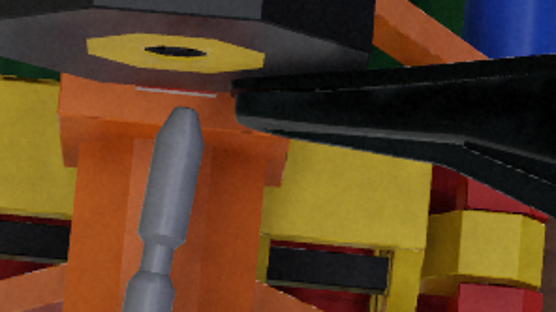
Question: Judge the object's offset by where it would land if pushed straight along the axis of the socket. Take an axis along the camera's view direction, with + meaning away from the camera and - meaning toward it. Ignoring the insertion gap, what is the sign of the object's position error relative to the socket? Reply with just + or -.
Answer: -

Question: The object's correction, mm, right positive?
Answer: -1.8 mm

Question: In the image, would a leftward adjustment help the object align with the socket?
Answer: Yes

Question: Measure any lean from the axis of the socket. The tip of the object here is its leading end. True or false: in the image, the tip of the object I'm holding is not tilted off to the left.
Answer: True

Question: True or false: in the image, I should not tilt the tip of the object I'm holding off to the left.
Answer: False

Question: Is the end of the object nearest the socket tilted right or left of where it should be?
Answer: right
